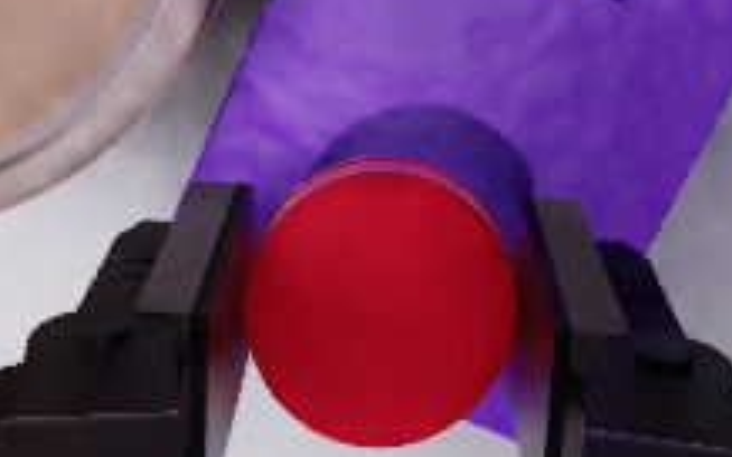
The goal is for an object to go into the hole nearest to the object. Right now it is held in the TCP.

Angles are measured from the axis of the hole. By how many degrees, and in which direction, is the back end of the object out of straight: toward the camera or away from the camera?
13.9°, toward the camera
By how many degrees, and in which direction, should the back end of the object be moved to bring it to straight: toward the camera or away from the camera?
13.9°, away from the camera
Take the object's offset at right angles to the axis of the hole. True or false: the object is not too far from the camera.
True
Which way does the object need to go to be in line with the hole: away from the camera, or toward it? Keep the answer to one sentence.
It needs to go away from the camera.
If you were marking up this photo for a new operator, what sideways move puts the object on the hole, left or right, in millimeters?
Right, 4.8 mm
